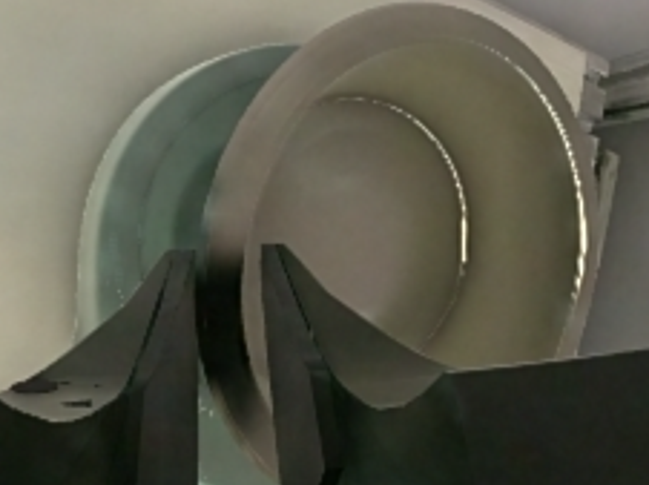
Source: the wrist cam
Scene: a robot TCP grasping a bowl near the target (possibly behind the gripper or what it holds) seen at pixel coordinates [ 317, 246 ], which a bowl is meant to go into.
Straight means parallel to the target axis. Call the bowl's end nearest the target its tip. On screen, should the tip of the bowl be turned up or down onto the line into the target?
down

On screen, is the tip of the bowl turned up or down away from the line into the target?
up

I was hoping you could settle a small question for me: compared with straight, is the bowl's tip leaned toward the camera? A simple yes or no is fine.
Yes

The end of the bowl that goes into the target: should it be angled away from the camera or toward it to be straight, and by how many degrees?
Away from the camera, 14°
